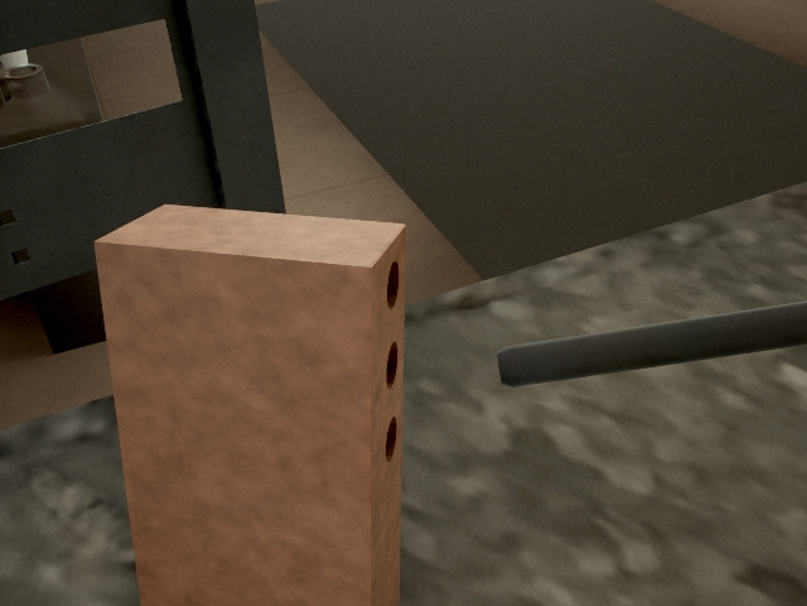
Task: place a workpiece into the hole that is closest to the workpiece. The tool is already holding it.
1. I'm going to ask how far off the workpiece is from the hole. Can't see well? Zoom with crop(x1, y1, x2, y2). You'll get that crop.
crop(330, 150, 730, 550)
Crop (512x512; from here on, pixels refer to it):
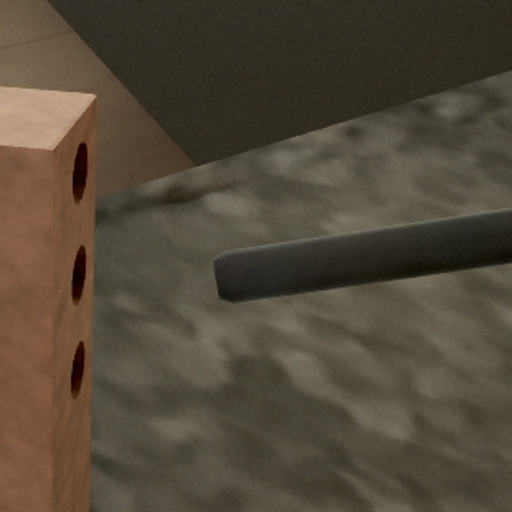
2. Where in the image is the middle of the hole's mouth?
[79, 275]
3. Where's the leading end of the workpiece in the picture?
[216, 279]
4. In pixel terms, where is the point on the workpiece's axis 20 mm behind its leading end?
[360, 258]
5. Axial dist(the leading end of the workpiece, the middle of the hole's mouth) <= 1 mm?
no
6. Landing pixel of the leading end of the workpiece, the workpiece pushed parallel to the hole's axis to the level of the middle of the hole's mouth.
[77, 263]
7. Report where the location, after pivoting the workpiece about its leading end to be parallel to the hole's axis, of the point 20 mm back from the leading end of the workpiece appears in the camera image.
[362, 296]
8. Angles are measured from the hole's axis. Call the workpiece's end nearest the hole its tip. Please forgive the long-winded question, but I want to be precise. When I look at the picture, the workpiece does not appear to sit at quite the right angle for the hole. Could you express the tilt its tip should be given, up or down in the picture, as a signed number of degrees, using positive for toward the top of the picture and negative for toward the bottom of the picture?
+15°
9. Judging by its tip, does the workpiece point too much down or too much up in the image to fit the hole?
down
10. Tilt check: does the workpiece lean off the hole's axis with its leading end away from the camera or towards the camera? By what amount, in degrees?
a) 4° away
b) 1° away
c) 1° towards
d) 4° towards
d
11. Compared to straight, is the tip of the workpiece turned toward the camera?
Yes
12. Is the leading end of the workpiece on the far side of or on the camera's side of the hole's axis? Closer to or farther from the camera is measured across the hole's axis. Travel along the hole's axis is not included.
camera's side
